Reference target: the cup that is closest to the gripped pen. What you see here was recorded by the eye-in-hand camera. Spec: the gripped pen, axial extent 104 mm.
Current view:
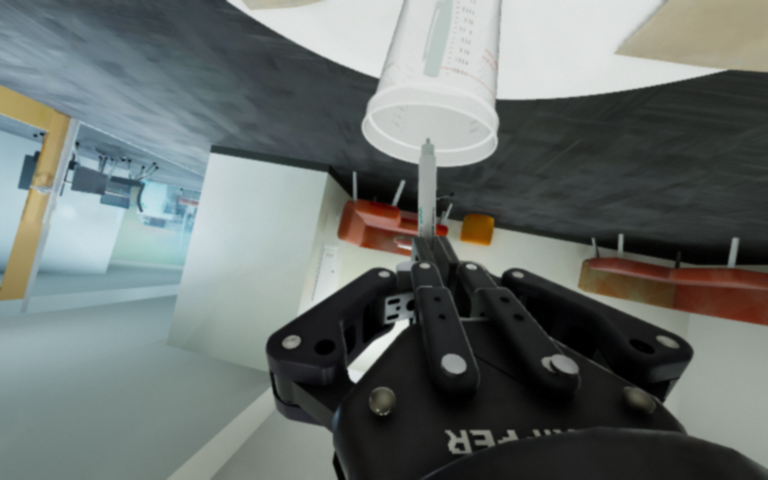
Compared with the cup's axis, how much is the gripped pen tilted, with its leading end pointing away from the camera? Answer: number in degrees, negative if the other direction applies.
7

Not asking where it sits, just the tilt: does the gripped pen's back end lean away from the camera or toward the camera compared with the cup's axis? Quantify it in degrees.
7° toward

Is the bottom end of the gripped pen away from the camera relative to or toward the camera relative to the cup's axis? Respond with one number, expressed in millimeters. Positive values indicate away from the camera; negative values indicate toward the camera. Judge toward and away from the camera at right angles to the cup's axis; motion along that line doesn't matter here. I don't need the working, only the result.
-7.4

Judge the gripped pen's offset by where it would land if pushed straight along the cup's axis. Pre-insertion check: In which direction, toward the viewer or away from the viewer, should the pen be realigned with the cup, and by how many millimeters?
Away from the viewer, 7.4 mm

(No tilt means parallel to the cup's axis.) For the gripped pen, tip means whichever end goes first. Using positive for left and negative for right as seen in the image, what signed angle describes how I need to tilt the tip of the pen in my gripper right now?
-9°

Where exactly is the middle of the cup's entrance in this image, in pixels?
(426, 141)

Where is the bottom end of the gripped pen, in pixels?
(427, 138)

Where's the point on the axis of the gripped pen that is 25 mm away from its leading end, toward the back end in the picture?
(427, 172)

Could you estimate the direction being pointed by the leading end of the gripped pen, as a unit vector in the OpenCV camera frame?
[0.04, -0.98, 0.20]

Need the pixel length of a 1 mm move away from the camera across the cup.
0.6

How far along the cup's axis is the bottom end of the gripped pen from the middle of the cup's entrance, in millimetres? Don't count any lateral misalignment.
0.5 mm

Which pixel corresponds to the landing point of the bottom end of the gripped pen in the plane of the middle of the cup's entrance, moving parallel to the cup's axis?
(428, 137)

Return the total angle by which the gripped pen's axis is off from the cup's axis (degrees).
11
